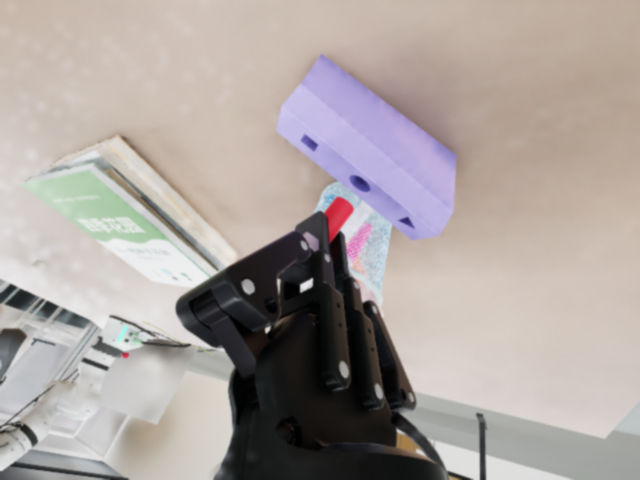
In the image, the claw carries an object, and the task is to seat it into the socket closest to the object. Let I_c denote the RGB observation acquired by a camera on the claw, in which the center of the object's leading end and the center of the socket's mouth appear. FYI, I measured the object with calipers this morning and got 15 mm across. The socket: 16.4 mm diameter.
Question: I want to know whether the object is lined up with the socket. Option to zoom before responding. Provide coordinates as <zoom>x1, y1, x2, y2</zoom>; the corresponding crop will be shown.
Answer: <zoom>300, 140, 400, 240</zoom>
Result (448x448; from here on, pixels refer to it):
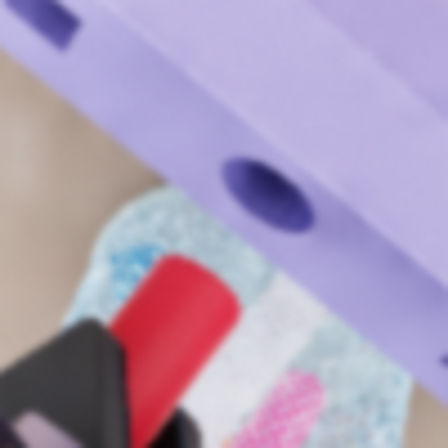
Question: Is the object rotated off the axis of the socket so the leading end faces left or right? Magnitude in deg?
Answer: right, 1.7°
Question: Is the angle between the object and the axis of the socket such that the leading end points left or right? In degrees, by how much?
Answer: right, 1.7°
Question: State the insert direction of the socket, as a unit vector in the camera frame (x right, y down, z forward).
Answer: [0.56, -0.79, 0.24]
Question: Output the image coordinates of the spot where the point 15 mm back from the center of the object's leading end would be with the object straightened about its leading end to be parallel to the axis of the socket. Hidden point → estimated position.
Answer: [147, 362]
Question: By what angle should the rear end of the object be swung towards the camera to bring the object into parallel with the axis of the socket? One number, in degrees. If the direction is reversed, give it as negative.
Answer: 3.0
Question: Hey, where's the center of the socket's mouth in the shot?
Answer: [267, 196]
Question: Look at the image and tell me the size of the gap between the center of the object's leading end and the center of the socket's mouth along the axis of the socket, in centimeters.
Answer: 1.81 cm
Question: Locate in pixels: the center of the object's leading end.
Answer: [203, 283]
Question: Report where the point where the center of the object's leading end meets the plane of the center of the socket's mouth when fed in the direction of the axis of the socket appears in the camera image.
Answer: [268, 190]
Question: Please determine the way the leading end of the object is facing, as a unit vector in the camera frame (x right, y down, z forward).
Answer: [0.59, -0.79, 0.19]
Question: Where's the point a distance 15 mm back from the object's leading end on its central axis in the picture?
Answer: [144, 362]
